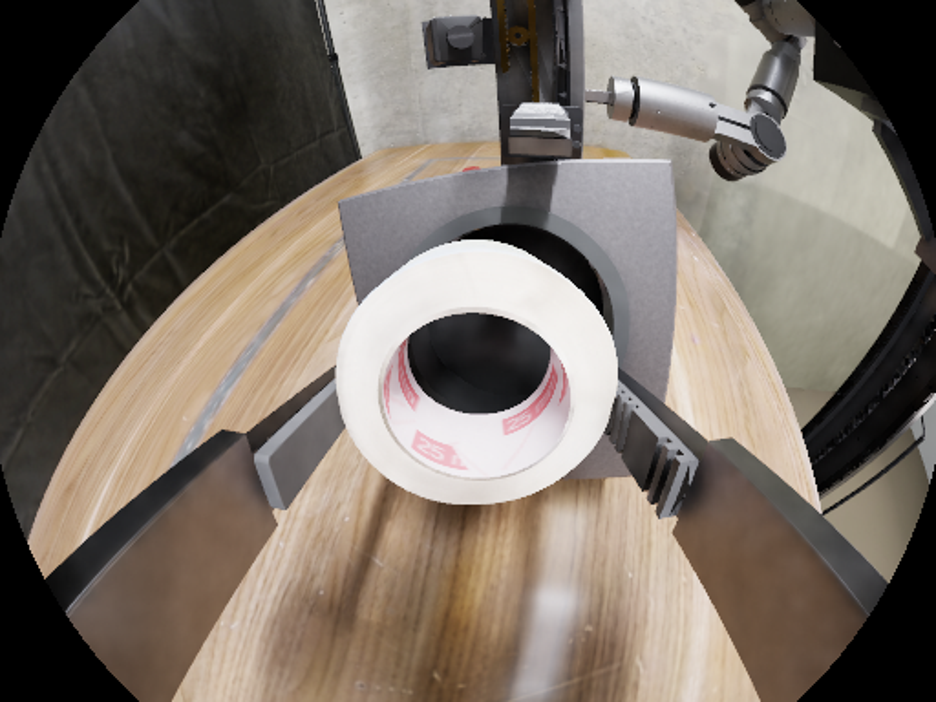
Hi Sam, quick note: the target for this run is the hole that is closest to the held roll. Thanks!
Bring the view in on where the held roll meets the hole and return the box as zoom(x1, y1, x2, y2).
zoom(260, 110, 690, 540)
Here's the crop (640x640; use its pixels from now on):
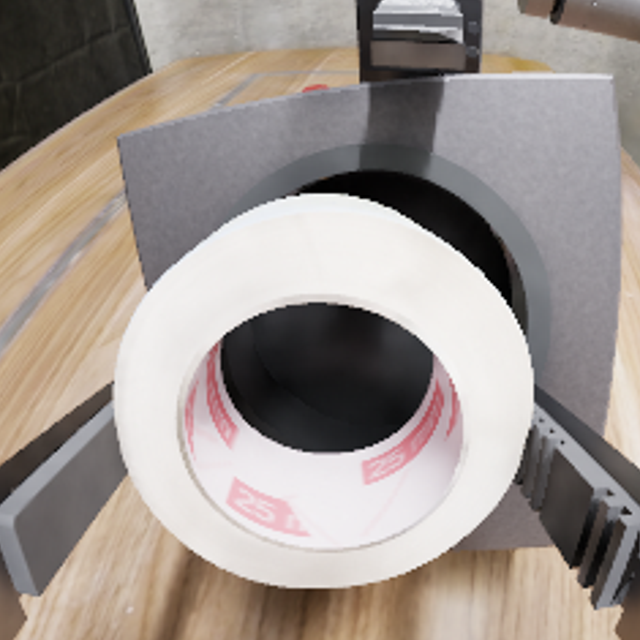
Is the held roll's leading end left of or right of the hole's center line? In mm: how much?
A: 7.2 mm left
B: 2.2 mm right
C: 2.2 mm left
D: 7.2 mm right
A
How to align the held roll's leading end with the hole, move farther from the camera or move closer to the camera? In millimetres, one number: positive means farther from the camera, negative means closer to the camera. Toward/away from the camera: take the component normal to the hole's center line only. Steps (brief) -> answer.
Leading end at (320, 362), hole at (367, 334)
Gap along the axis ≈ 7.0 mm
Pushed straight in, it lands at (326, 348)
Its miss has a component of 28.6 px farther from the camera
Scale that way ≈ 4.34 px/mm
Offset = 28.6 / 4.34 = 6.6 mm
So: -6.6
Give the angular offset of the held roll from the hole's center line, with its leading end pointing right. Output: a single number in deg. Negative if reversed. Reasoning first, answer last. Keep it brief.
Leading end at (320, 362)
30 mm back along its center line: (317, 443)
If it were straight, that would be at (282, 442)
The difference has a component of 32.8 px right
At about 6.72 px/mm, that's 32.8 / 6.72 = 4.9 mm
Its back end leans asin(4.9 / 30) = 9° that way, so its leading end points left
So: -9
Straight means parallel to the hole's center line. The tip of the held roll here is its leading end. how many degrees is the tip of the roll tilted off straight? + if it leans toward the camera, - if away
-3°
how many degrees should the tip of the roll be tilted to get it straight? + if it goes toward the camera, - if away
+3°
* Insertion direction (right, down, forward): [0.20, -0.40, 0.90]
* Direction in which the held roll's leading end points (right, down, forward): [0.03, -0.40, 0.92]
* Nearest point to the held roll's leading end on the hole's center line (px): (364, 346)
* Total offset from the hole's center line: 9.8 mm
